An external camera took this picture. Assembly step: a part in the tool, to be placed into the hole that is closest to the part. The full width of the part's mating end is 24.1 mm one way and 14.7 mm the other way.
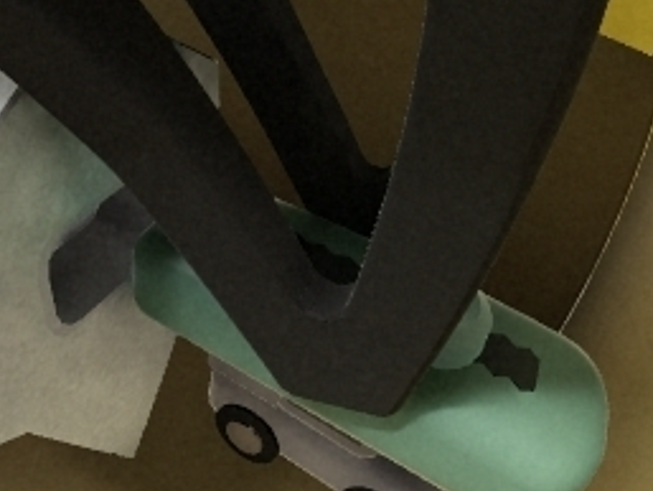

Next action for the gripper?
Swing the part's rear end 2.9 degrees up in the image and 2.0 degrees closer to the camera, pivoting on its leading end. Shift the part 4.1 mm down in the image and 11.6 mm closer to the camera. Then push it straight in.
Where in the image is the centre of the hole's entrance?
[115, 243]
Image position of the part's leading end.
[166, 233]
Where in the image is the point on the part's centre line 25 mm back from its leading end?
[314, 306]
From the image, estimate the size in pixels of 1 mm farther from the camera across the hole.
3.9
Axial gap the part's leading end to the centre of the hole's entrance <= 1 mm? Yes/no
yes
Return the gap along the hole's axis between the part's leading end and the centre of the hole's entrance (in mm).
0.6
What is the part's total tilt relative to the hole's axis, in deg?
3.5
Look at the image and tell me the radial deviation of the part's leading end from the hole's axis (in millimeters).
12.2
